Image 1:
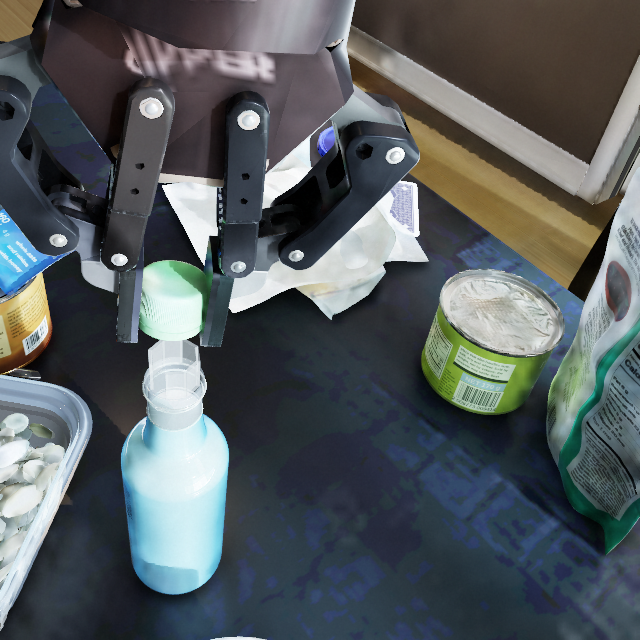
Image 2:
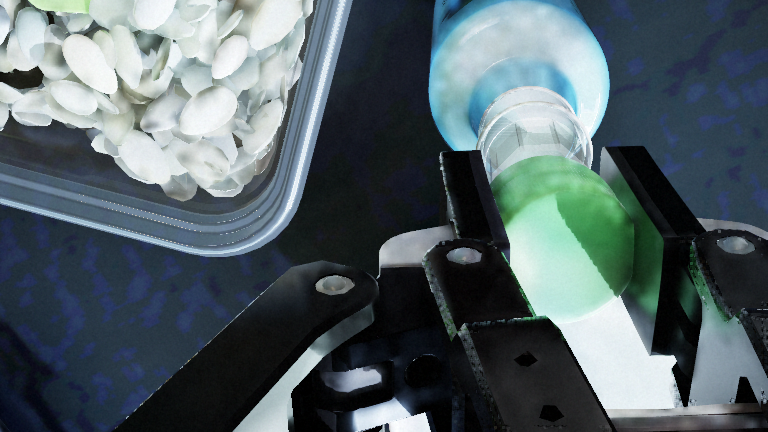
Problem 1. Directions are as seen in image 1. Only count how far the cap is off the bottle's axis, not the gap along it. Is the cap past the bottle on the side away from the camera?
Yes

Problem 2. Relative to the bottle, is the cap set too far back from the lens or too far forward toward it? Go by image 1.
Too far back from the lens, 2 mm.

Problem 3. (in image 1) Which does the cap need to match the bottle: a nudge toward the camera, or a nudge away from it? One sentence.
It needs a nudge toward the camera.

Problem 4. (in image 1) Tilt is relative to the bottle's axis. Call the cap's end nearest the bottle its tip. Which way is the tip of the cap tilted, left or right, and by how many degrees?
Left, 5.4 degrees

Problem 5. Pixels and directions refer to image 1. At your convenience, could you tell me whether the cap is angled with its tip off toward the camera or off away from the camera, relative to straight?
Toward

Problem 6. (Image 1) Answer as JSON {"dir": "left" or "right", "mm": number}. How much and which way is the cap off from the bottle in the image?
{"dir": "left", "mm": 1}

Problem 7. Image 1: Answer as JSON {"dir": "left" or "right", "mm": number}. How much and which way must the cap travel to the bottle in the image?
{"dir": "right", "mm": 1}
